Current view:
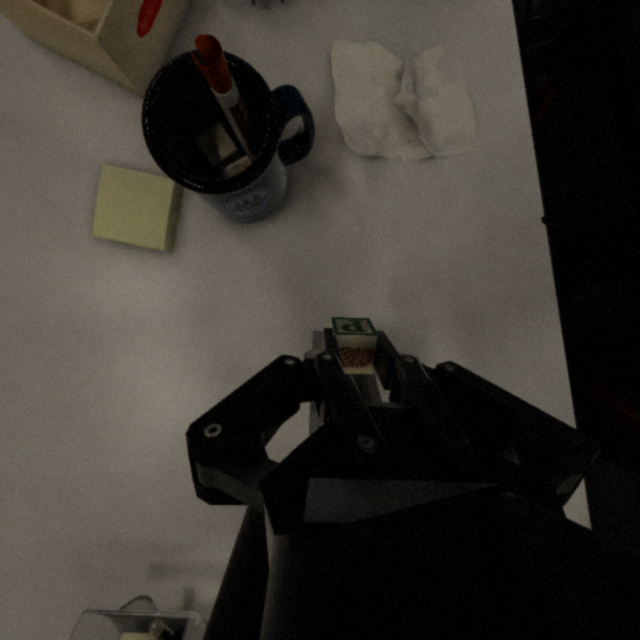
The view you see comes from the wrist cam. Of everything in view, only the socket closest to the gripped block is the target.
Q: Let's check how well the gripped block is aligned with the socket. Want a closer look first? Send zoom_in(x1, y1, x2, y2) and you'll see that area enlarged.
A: zoom_in(260, 270, 400, 410)
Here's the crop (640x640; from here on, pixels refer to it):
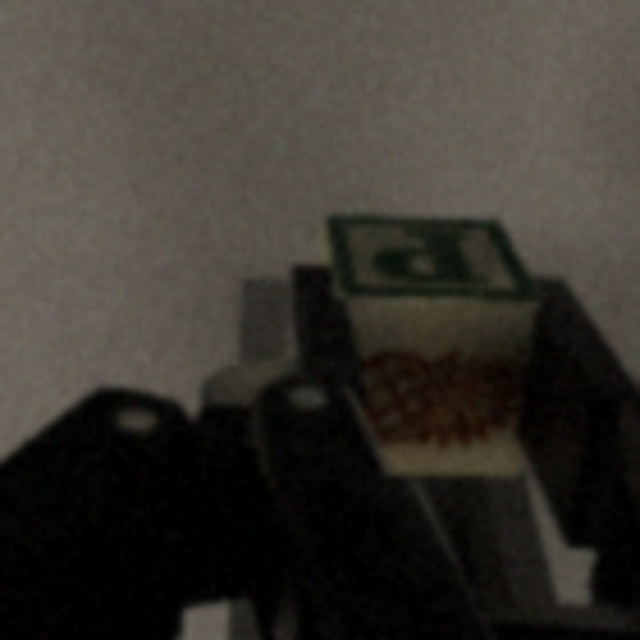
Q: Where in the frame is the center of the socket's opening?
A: [396, 523]
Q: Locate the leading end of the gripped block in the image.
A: [407, 423]
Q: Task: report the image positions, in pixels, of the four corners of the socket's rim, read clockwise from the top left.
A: [294, 452], [480, 458], [514, 605], [298, 599]
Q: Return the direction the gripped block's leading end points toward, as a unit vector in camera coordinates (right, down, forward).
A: [-0.05, 0.92, 0.39]
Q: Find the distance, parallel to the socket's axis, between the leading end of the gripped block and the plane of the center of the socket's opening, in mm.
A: 21 mm
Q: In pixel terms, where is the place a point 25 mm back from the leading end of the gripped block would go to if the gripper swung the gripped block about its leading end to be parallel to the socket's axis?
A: [425, 292]
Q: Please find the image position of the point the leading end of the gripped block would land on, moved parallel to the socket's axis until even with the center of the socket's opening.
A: [394, 519]
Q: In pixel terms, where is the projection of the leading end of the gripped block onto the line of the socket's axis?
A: [410, 427]
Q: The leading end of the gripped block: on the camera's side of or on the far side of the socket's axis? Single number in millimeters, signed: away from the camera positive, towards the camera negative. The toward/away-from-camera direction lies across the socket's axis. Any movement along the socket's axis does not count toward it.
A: 1
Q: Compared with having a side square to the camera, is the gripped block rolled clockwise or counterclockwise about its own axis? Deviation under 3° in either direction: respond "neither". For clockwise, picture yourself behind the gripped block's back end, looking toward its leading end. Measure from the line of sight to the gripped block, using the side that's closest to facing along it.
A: Counterclockwise
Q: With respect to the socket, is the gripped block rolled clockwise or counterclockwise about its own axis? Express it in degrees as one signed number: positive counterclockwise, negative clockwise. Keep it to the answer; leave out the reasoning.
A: 1.3
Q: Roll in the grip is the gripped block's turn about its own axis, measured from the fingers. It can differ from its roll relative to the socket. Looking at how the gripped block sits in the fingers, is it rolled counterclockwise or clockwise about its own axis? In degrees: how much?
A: Counterclockwise, 0.4°
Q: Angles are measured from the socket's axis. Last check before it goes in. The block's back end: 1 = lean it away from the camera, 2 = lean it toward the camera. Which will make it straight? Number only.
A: 2
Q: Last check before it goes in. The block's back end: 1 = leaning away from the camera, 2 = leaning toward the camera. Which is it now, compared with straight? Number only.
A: 1
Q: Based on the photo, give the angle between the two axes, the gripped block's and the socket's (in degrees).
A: 7.6°
